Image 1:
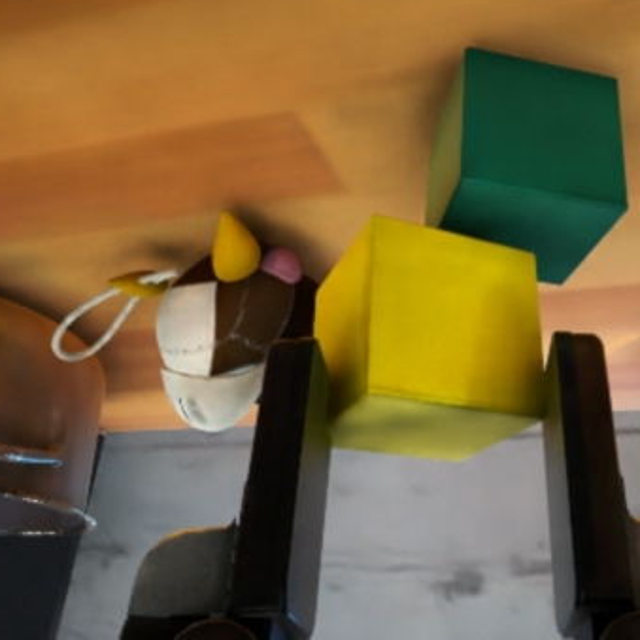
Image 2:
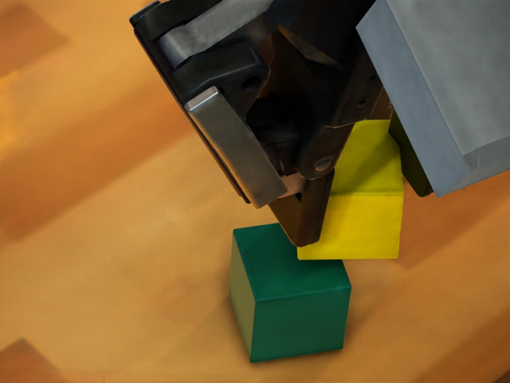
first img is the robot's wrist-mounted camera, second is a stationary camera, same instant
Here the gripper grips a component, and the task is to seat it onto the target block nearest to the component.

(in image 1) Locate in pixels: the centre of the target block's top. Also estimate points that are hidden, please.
(517, 239)
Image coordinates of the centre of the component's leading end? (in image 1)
(420, 272)
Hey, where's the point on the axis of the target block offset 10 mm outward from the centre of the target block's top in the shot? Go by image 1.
(517, 288)
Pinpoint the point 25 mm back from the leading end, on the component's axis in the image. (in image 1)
(421, 409)
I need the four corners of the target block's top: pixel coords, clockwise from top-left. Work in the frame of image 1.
(460, 178), (631, 209), (562, 287), (420, 265)
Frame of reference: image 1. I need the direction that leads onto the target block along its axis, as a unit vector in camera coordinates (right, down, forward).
[0.05, -0.89, 0.44]
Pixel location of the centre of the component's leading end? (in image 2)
(345, 222)
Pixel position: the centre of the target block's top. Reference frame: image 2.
(291, 257)
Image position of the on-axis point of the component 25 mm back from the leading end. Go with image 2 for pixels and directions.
(348, 164)
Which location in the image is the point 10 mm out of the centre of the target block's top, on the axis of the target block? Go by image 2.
(294, 234)
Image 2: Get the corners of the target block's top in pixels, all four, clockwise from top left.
(231, 227), (326, 214), (353, 287), (255, 301)
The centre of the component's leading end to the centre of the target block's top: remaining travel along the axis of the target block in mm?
7.8 mm
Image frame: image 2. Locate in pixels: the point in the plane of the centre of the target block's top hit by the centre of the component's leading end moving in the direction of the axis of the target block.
(342, 240)
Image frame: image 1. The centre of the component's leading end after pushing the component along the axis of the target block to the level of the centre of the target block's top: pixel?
(423, 234)
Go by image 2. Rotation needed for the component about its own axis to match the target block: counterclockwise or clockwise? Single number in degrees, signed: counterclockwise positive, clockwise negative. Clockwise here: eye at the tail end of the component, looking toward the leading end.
12
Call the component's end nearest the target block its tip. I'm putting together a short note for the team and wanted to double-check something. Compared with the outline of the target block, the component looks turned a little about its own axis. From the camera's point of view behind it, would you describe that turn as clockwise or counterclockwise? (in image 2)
Clockwise
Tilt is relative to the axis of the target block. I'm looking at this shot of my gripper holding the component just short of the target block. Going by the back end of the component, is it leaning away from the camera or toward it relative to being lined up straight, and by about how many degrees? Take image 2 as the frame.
Toward the camera, 2°
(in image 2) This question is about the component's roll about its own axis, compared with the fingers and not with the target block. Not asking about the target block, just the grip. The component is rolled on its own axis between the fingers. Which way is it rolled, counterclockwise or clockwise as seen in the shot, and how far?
Clockwise, 27°
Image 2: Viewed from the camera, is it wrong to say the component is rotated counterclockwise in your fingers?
Yes
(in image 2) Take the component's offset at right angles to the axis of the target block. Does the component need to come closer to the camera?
Yes.
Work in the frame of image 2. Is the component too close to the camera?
No.
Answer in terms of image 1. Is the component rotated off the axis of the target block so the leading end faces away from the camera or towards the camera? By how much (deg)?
0 degrees
